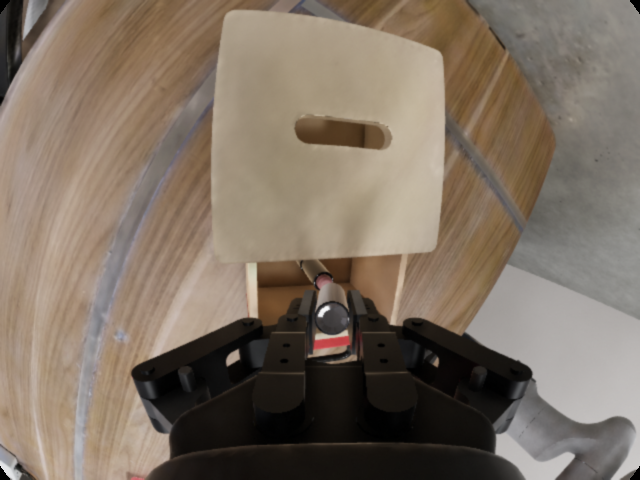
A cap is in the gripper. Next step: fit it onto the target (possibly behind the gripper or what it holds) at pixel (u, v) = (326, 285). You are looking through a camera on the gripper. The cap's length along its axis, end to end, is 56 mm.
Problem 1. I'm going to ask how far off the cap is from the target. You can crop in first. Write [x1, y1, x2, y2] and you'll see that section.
[270, 240, 370, 340]
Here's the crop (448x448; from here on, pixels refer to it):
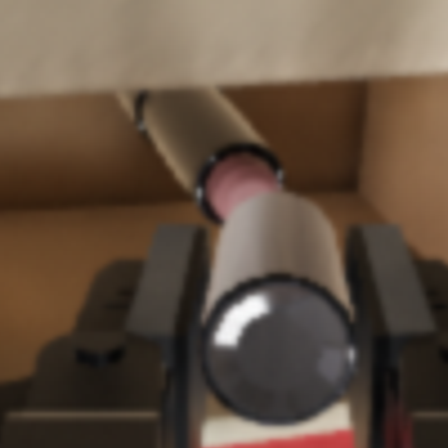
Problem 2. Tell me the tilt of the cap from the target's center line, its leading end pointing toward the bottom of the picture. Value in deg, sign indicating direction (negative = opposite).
14
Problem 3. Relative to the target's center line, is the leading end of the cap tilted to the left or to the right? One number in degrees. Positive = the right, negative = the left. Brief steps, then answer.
Leading end at [276, 249]
50 mm back along its center line: [278, 338]
If it were straight, that would be at [405, 417]
The difference has a component of 121.1 px to the left
At about 7.94 px/mm, that's 121.1 / 7.94 = 15.3 mm
Its back end leans asin(15.3 / 50) = 18° that way, so its leading end points to the right
Answer: 18
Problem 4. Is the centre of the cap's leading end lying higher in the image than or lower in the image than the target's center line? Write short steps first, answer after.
Leading end at [276, 249], target at [252, 202]
Gap along the axis ≈ 12.5 mm
Pushed straight on, it lands at [252, 218]
Its miss has a component of 15.8 px toward the bottom of the picture
Scale that way ≈ 5.49 px/mm
Offset = 15.8 / 5.49 = 2.9 mm
Answer: Lower
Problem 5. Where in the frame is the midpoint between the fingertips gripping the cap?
[277, 314]
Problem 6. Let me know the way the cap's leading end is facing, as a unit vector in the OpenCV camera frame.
[0.04, 0.00, 1.00]
